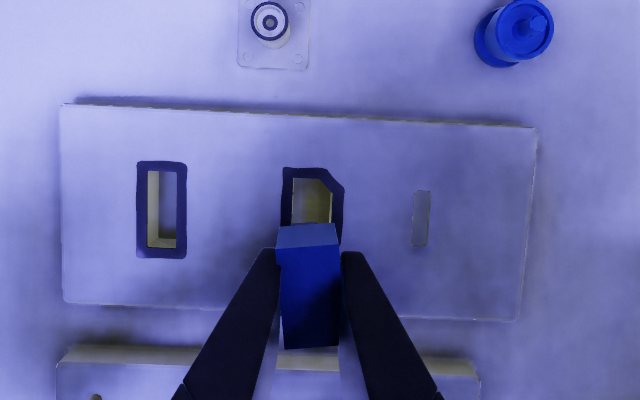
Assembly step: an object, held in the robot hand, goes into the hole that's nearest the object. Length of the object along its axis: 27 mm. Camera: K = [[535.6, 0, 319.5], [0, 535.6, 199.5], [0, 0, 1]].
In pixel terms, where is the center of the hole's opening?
(311, 215)
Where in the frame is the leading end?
(309, 255)
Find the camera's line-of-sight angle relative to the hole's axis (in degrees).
10.3
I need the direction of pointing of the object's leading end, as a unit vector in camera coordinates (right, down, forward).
[-0.03, -0.21, 0.98]
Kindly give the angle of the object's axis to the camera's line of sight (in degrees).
18.0
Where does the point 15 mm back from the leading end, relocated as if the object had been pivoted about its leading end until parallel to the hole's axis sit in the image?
(310, 272)
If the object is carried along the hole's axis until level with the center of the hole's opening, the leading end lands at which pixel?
(309, 249)
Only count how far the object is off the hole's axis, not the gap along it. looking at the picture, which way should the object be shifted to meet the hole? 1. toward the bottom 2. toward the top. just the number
2
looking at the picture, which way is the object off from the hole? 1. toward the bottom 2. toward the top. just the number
1
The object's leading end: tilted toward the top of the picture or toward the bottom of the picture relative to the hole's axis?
up
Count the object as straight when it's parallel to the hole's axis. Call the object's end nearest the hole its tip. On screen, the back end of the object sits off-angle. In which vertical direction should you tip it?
Up
